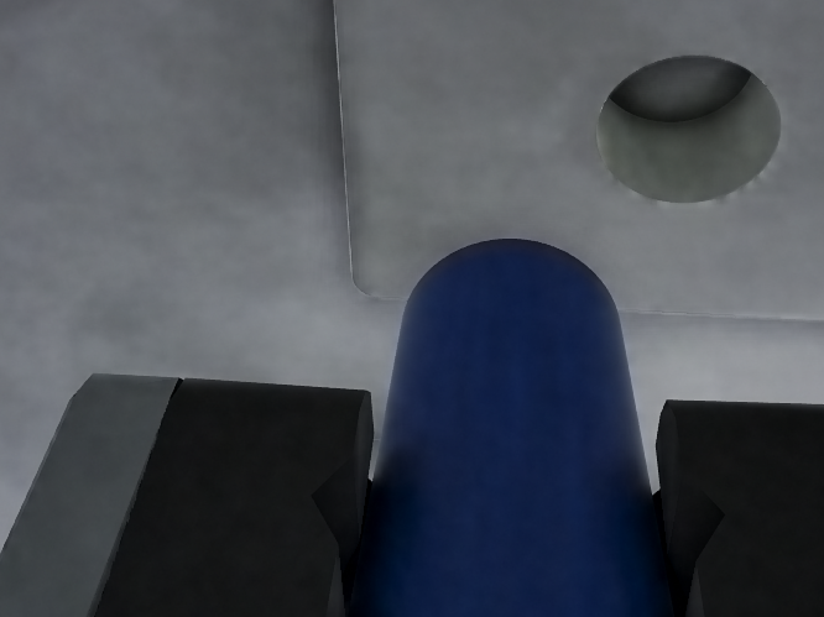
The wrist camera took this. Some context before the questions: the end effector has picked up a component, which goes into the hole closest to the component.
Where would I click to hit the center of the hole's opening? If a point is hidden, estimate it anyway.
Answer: (688, 132)
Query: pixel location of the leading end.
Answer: (510, 335)
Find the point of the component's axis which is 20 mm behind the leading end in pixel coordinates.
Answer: (510, 531)
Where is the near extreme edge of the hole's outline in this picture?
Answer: (686, 56)
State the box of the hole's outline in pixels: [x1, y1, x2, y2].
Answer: [597, 56, 779, 202]
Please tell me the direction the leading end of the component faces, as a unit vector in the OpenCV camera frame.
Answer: [0.04, -0.27, 0.96]
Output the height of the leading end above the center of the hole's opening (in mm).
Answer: 27 mm
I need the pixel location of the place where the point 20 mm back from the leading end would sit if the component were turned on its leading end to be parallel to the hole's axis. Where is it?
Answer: (500, 599)
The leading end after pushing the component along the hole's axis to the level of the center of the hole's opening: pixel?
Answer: (519, 120)
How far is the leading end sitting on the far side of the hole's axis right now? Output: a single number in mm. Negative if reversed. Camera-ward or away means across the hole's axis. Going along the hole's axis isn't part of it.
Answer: -3
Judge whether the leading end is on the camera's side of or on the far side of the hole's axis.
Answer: camera's side
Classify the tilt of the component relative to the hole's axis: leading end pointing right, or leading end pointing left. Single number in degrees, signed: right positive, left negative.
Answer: -3
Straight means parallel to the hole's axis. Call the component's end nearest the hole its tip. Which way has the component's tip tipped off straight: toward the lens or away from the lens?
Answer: Away from the lens, by 15°.
